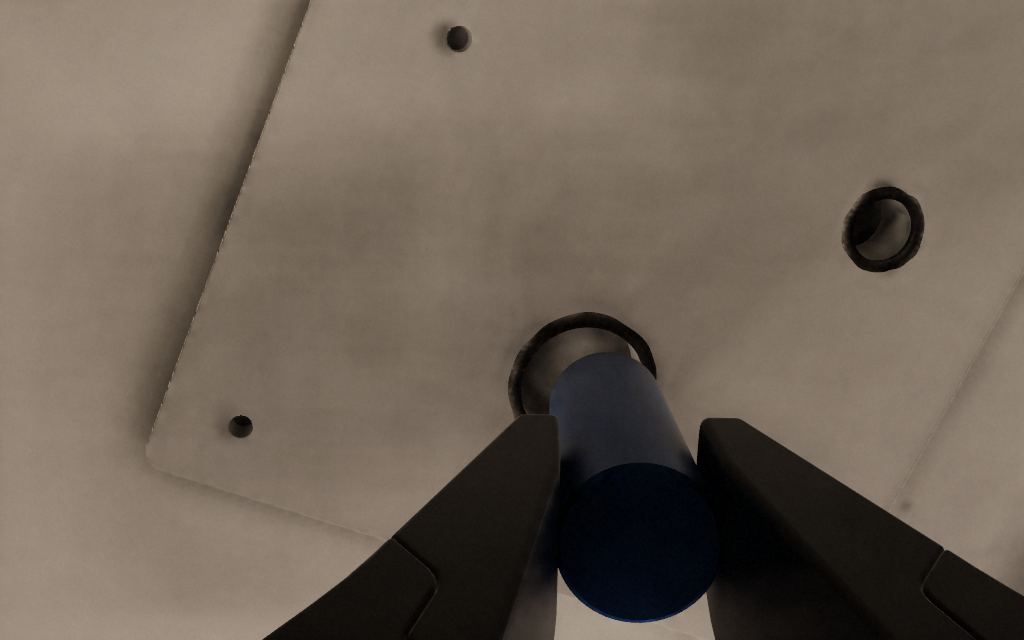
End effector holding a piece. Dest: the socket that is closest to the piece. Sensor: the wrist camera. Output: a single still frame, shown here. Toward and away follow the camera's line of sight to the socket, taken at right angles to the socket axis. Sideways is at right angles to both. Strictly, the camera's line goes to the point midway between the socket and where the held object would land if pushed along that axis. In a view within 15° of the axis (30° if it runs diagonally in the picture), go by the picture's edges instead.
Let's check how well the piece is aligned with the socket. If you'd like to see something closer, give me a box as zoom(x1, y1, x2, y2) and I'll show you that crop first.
zoom(320, 110, 850, 640)
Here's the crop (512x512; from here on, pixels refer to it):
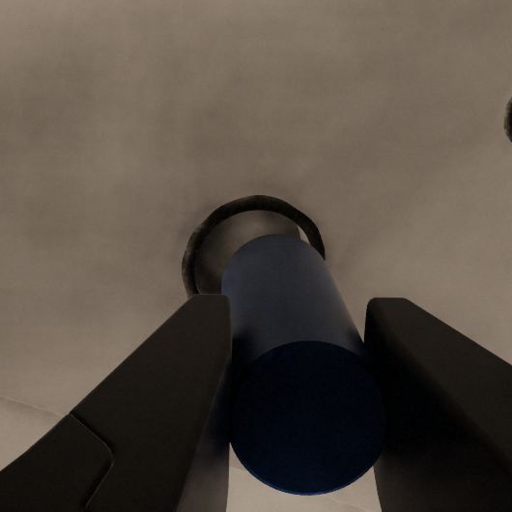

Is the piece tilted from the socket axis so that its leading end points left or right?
Right

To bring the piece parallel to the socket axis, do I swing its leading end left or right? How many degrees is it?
Left, 5 degrees

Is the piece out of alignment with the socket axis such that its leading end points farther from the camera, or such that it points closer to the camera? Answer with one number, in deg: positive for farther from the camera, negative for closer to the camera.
11

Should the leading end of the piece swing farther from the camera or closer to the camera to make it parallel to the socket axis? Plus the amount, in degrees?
Closer, 11 degrees

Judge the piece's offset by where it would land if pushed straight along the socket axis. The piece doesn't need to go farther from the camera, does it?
No, it doesn't.
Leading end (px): [276, 286]
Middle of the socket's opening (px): [254, 268]
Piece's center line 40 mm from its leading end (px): [300, 386]
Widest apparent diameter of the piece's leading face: 110 px
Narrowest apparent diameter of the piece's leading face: 105 px
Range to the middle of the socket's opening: 15.2 cm
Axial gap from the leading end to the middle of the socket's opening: 7 mm
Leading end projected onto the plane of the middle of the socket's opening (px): [265, 269]
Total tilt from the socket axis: 12 degrees
